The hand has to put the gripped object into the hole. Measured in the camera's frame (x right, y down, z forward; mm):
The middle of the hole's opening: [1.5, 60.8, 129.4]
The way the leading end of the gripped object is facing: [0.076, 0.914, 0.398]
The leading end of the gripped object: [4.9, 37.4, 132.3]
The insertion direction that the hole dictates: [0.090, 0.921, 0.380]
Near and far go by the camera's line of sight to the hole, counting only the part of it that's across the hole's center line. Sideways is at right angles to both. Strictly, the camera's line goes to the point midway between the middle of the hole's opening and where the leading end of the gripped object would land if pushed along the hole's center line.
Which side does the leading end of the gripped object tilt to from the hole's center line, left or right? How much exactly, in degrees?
0.7° left
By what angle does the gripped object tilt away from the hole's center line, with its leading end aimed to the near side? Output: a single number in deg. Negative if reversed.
-1.1
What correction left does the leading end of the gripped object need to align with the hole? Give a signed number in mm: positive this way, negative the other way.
6
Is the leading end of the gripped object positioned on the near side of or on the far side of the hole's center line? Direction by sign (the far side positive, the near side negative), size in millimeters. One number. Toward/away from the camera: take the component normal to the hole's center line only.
11
